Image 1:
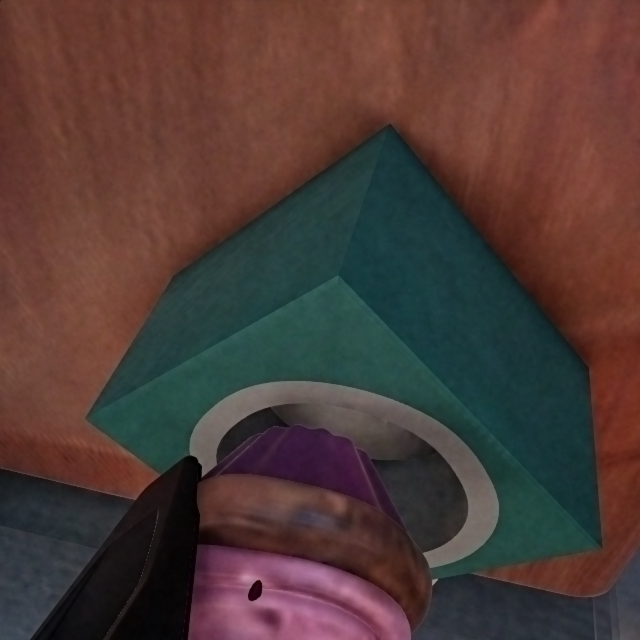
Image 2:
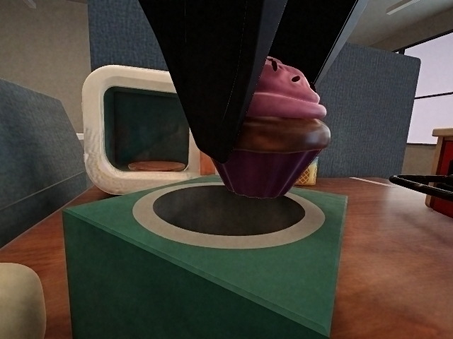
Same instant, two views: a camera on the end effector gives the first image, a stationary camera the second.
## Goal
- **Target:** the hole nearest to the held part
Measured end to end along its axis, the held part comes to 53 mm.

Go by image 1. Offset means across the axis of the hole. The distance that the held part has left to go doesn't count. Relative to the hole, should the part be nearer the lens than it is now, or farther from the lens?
Farther
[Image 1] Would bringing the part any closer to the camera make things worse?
Yes
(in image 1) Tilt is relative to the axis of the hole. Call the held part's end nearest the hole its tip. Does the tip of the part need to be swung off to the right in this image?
Yes.
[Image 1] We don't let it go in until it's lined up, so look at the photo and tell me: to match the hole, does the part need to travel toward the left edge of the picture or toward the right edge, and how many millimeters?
Toward the right edge, 7.7 mm
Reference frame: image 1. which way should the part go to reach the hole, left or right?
right
